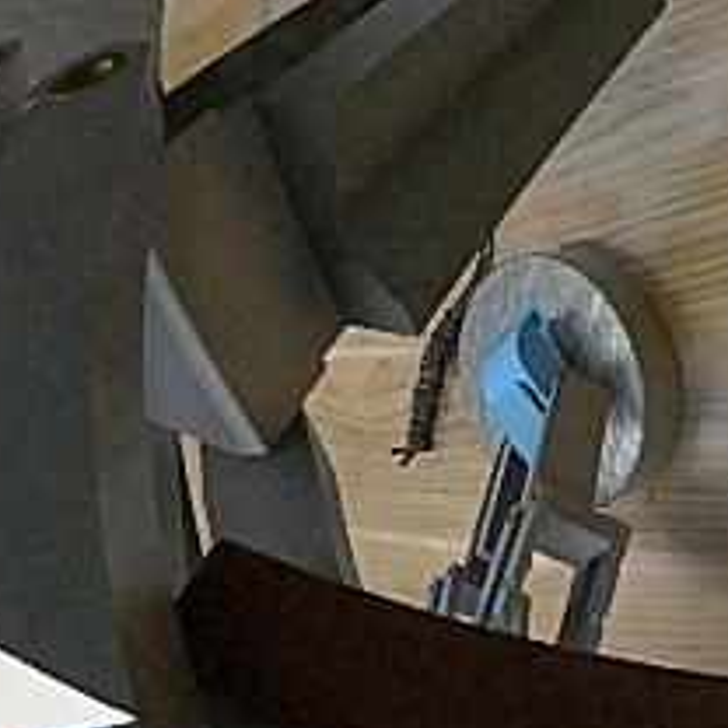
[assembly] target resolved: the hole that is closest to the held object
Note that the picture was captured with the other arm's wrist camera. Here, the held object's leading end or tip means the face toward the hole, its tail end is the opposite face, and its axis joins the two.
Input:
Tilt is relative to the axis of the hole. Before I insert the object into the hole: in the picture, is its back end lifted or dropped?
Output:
Dropped
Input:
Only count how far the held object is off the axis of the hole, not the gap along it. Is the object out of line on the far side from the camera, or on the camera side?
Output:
On the camera side, 18 mm.
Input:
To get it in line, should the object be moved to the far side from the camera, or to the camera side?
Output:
To the far side from the camera, 18 mm.
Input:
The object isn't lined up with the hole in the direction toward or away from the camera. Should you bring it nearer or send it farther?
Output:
Farther
